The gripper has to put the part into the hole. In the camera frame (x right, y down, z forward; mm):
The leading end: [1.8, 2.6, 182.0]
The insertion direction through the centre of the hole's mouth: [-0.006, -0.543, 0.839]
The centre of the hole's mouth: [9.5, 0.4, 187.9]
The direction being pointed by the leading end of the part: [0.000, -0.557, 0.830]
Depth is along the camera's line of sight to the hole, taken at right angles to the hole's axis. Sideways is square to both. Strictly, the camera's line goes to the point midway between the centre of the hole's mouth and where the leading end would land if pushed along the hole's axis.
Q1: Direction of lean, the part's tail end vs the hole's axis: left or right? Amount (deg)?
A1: 0°
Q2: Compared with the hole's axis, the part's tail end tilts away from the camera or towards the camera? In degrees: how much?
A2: away, 1°
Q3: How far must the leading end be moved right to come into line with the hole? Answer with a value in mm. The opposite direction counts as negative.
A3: 7.7
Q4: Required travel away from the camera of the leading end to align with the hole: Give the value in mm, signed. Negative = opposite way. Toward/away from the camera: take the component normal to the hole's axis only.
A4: 1.9
